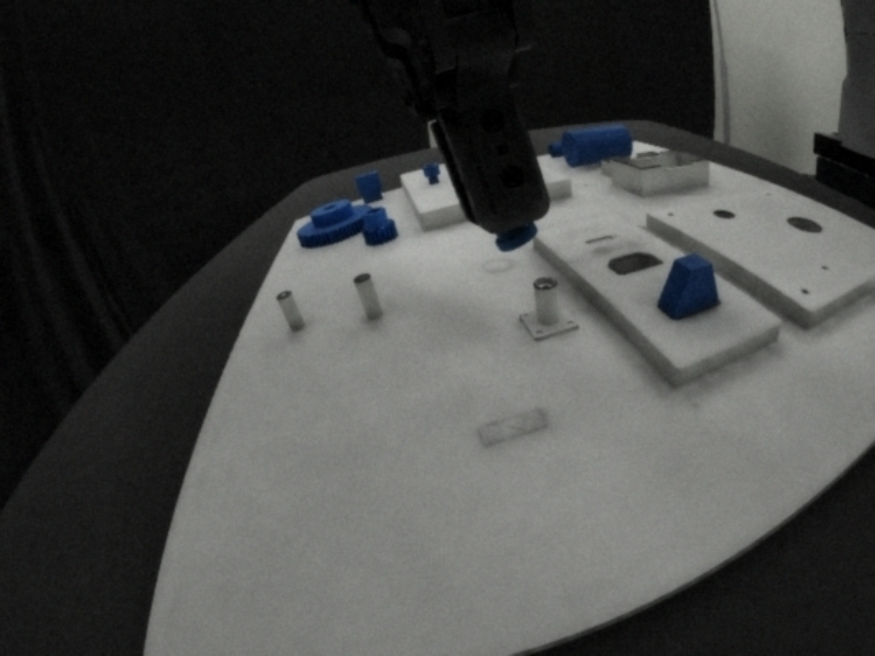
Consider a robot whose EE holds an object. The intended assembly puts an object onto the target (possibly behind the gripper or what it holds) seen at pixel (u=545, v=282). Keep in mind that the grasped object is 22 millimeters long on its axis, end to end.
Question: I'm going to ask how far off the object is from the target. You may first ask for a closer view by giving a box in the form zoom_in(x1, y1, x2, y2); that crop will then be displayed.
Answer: zoom_in(470, 190, 610, 330)
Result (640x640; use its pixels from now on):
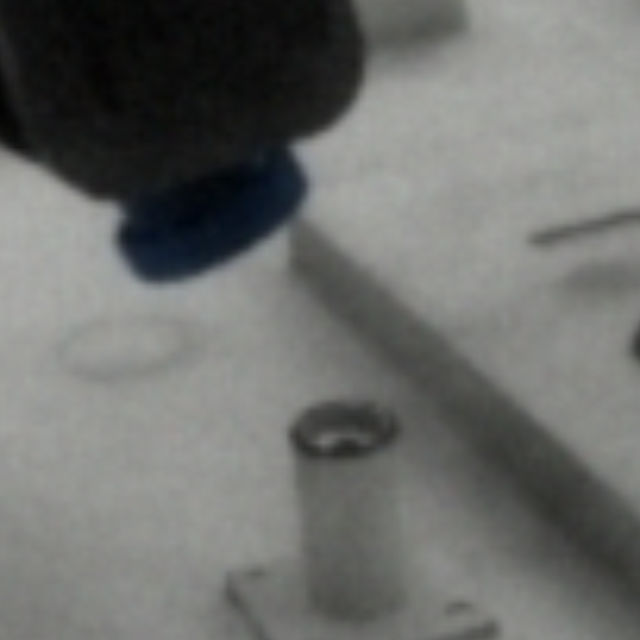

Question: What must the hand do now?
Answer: Tilt the object's upper end 21 degrees to the right and 3 degrees toward the viewer, pivoting on its bottom. Move the object 7.1 mm to the right and 2.4 mm away from the viewer. Then guide it straight on.
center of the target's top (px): [343, 425]
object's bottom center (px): [223, 231]
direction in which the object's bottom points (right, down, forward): [0.54, 0.76, 0.37]
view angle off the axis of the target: 61 degrees
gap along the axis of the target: 17.8 mm
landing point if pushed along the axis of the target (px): [252, 449]
